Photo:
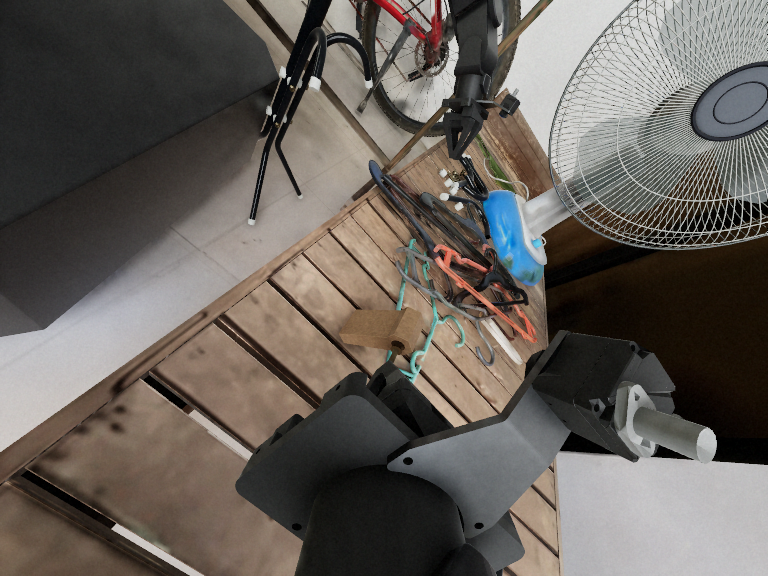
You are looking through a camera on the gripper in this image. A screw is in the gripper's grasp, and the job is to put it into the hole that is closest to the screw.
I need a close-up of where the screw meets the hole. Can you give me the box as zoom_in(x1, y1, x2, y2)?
zoom_in(350, 310, 450, 410)
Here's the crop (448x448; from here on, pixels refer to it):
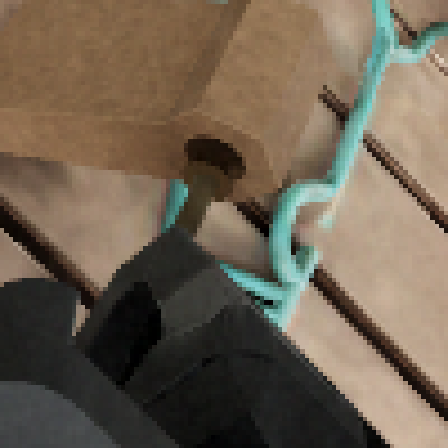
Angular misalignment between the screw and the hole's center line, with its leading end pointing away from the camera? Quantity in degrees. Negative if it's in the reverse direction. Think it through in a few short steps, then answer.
If it were straight, the screw would be seen about 56° from end-on
It's seen about 52° from end-on
Its back end leans 56 - 52 = 4° toward the camera, so its leading end points away from the camera
Answer: 4
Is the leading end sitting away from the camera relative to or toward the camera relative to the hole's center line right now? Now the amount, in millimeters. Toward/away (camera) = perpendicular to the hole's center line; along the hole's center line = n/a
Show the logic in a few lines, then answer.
Leading end at [212, 170], hole at [215, 159]
Gap along the axis ≈ 0.5 mm
Pushed straight in, it lands at [212, 168]
Its miss has a component of 9.3 px away from the camera
Scale that way ≈ 3.02 px/mm
Offset = 9.3 / 3.02 = 3.1 mm
Answer: 3.1 mm away
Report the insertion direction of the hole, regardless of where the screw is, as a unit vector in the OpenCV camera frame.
[0.40, -0.60, 0.69]
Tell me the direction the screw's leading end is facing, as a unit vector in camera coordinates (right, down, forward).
[0.38, -0.54, 0.75]
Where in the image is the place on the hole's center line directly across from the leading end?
[214, 161]
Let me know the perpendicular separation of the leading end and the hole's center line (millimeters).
3.1
